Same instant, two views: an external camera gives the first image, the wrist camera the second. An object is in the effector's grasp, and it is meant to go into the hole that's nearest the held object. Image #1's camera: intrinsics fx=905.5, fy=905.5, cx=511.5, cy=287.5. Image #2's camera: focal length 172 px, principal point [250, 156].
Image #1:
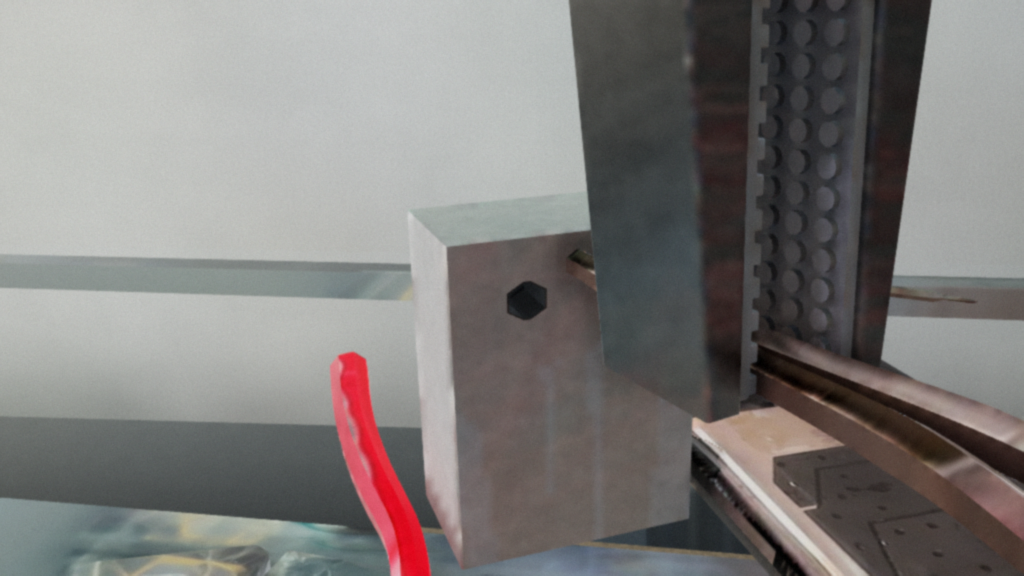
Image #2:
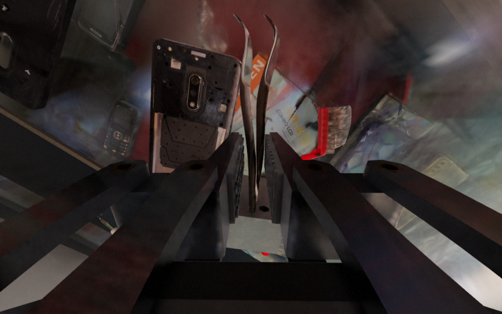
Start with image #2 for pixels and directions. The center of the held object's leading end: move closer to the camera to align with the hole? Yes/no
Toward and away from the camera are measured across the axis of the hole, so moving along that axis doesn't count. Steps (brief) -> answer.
Image #2: leading end at [252, 210], hole at [264, 208]
Image #1: leading end at [577, 263], hole at [527, 300]
Let g be the gap along the axis, d the offset away from image #2's camera, and s the offset to the right in image #2
s ≈ -8.2 mm
In image #2 it looks -3.3 mm out along the axis: 0.82 g + 0.58 d + 0.02 s = -3.3
In image #1 it looks -11.0 mm across the axis (down is positive): 0.79 d + 0.62 s = -11.0
Solving: g = 1.5 mm, d = -7.5 mm
So: no
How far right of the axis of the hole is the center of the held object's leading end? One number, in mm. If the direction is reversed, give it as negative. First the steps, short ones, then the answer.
Leading end at [252, 210], hole at [264, 208]
Gap along the axis ≈ 1.5 mm
Pushed straight in, it lands at [251, 212]
Its miss has a component of 11.2 px left
Scale that way ≈ 1.37 px/mm
Offset = 11.2 / 1.37 = 8.2 mm
So: -8.2
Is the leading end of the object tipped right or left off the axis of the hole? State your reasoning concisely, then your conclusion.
Leading end at [252, 210]
50 mm back along its center line: [254, 142]
If it were straight, that would be at [264, 143]
The difference has a component of 9.8 px left
At about 1.62 px/mm, that's 9.8 / 1.62 = 6.0 mm
Its back end leans asin(6.0 / 50) = 7° that way, so its leading end points right
So: right
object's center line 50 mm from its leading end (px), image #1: [767, 359]
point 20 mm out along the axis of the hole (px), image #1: [569, 338]
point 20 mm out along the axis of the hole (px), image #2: [269, 185]
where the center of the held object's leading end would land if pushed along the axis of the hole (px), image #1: [574, 260]
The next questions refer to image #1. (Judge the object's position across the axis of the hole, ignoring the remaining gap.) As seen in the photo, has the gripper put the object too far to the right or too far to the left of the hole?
It has put it too far to the right.
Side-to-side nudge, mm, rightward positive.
-9.0 mm
